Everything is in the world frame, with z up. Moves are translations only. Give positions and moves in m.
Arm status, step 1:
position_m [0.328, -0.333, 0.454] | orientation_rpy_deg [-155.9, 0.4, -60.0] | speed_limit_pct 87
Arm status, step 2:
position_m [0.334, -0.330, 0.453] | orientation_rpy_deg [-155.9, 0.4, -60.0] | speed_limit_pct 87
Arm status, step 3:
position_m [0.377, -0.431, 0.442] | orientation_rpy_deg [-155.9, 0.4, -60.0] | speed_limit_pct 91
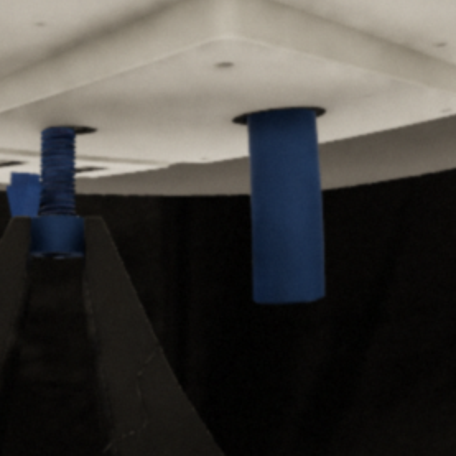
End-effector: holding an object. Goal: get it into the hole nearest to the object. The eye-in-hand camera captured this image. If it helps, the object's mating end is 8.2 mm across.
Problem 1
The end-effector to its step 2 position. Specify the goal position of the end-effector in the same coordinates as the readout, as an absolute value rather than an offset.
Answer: [0.334, -0.330, 0.453]
